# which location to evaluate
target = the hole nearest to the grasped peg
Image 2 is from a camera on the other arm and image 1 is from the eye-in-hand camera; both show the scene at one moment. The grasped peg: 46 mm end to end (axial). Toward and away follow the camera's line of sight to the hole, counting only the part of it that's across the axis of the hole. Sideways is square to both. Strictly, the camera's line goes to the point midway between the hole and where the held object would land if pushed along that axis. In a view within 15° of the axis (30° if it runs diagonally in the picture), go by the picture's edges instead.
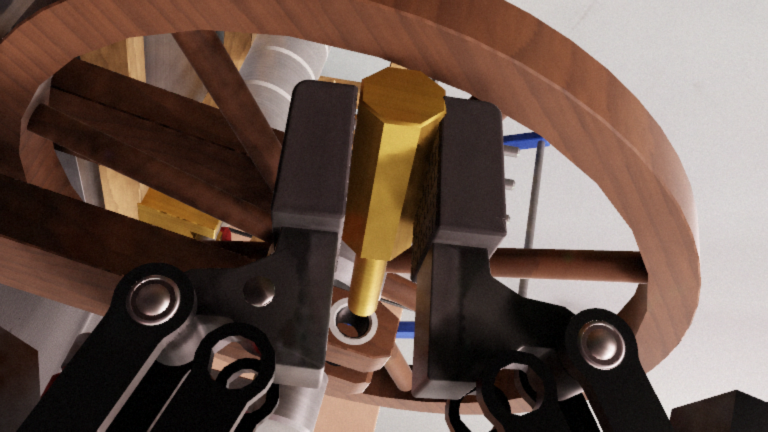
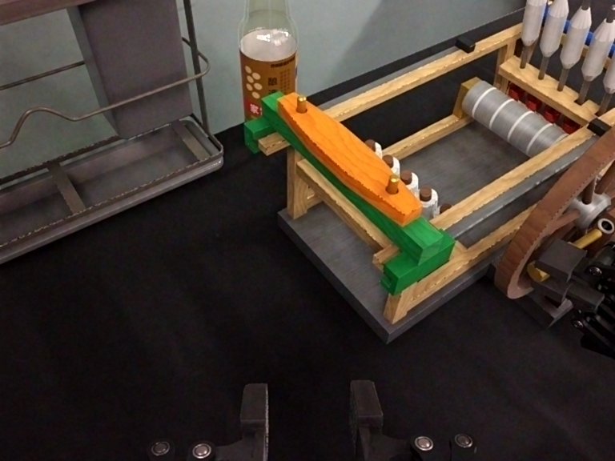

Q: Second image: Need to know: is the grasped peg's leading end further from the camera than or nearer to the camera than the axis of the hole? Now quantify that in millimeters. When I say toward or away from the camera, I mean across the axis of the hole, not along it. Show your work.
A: The second image: leading end at (599, 232), hole at (606, 226)
The first image: leading end at (361, 306), hole at (352, 321)
Let g be the gap along the axis, d the offset away from the second image's camera, and s the offset downward in the second image
s ≈ 0.3 mm
In the second image it looks 4.8 mm out along the axis: 0.69 g + 0.72 d = 4.8
In the first image it looks 0.3 mm across the axis (right is positive): -1.0 d - 0.06 s = 0.3
Solving: g = 7.3 mm, d = -0.3 mm
Answer: nearer, 0.3 mm
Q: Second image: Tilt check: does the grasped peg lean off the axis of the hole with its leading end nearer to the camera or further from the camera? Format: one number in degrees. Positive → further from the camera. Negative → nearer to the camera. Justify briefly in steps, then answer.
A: If it were straight, the grasped peg would be seen about 44° from end-on
It's seen about 53° from end-on
Its back end leans 53 - 44 = 9° further from the camera, so its leading end points nearer to the camera
Answer: -9
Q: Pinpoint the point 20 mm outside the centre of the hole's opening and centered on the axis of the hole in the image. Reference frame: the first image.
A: (377, 269)
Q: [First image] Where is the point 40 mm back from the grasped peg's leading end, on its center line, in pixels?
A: (396, 132)
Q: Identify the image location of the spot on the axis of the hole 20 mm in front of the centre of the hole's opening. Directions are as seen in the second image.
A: (583, 243)
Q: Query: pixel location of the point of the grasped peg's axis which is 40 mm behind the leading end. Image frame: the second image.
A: (542, 267)
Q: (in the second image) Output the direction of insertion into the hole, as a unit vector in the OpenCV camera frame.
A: [0.81, -0.46, 0.38]
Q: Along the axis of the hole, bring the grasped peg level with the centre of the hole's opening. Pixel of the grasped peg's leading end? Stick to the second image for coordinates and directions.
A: (606, 226)
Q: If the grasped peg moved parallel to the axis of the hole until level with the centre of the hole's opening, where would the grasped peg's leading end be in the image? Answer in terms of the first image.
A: (353, 323)
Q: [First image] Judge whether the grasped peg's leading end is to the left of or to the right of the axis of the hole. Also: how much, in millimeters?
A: right, 0.3 mm
